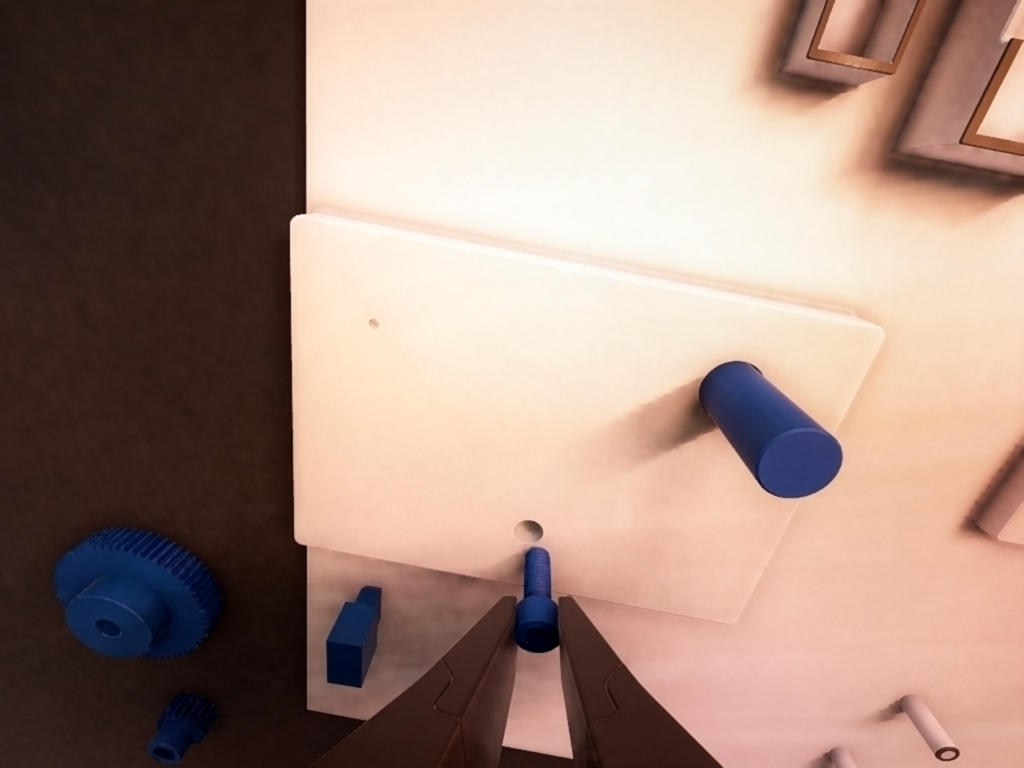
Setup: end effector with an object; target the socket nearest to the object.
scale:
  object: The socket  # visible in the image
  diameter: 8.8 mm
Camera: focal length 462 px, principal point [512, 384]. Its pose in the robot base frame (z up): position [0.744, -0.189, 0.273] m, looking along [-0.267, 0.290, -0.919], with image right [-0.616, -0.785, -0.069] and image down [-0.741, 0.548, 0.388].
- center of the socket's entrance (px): [528, 532]
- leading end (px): [537, 557]
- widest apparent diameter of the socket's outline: 28 px
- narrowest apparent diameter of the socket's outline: 22 px
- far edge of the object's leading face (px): [537, 566]
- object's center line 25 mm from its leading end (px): [537, 626]
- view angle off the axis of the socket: 41 deg
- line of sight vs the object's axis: 44 deg
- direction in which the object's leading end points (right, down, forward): [0.05, -0.40, 0.91]
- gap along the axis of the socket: 1.3 mm
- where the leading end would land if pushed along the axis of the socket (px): [537, 554]
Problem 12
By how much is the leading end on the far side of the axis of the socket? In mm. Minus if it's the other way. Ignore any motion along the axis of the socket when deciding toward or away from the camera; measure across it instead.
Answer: 8.5
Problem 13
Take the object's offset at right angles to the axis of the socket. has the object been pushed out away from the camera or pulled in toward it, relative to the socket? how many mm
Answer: pushed out away from the camera, 8.5 mm
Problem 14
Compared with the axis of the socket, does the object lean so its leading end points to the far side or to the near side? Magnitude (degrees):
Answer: near side, 1 deg
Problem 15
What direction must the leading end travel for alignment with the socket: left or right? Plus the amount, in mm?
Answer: left, 3.2 mm
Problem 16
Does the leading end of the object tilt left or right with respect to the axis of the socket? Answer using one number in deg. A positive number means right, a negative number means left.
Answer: -1
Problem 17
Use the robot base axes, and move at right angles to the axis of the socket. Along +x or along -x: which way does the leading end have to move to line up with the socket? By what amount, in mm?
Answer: +x, 8.6 mm
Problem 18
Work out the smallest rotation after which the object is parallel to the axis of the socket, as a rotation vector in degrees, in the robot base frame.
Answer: [0, 1, 0]
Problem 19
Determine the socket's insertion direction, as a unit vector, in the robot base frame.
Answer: [0.00, 0.00, -1.00]
